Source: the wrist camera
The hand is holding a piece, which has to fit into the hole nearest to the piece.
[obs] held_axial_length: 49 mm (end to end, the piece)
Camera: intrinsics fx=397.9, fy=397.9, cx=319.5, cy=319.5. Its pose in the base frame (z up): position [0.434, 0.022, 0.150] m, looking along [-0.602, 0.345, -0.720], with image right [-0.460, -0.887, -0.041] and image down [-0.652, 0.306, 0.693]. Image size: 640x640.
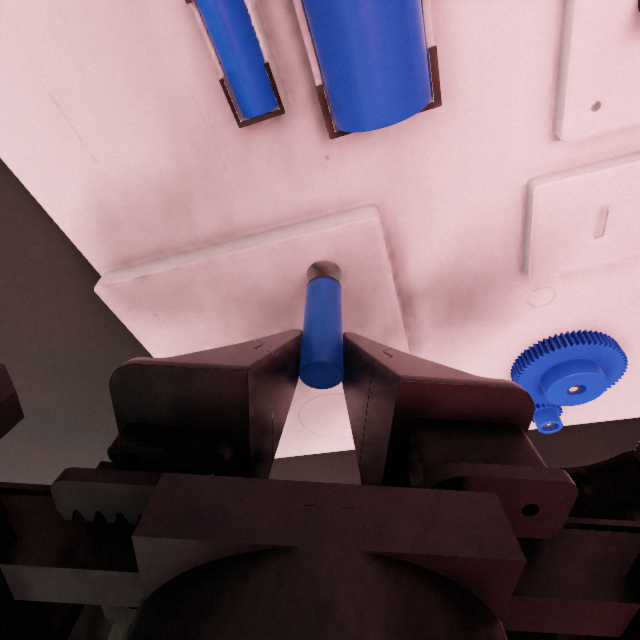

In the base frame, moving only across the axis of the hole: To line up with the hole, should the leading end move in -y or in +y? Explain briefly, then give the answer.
Move right ≈ -0.2 mm, along [-0.49, -0.87, 0.00]
Move away from the camera ≈ 4.8 mm, along [-0.87, 0.49, 0.00]
y: -0.2 × -0.87 + 4.8 × 0.49 = 2.5 mm
Answer: +y

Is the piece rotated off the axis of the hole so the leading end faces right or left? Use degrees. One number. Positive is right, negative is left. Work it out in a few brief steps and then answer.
Leading end at [323, 289]
30 mm back along its center line: [322, 337]
If it were straight, that would be at [321, 337]
The difference has a component of 1.5 px right
At about 2.56 px/mm, that's 1.5 / 2.56 = 0.6 mm
Its rear end leans asin(0.6 / 30) = 1° that way, so its leading end points left
Answer: -1

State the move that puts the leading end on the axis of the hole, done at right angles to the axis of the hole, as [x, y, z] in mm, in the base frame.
[-4.1, 2.5, 0.0]

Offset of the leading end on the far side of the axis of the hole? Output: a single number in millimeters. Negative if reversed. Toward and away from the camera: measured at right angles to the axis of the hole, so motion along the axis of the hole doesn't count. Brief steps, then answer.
Leading end at [323, 289], hole at [324, 275]
Gap along the axis ≈ 16.4 mm
Pushed straight in, it lands at [325, 266]
Its miss has a component of 8.1 px toward the camera
Scale that way ≈ 1.68 px/mm
Offset = 8.1 / 1.68 = 4.8 mm
Answer: -4.8

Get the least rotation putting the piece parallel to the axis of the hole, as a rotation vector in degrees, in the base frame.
[-1, 0, 0]

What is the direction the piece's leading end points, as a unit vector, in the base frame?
[0.00, 0.02, -1.00]

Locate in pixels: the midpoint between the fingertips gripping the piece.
[326, 339]
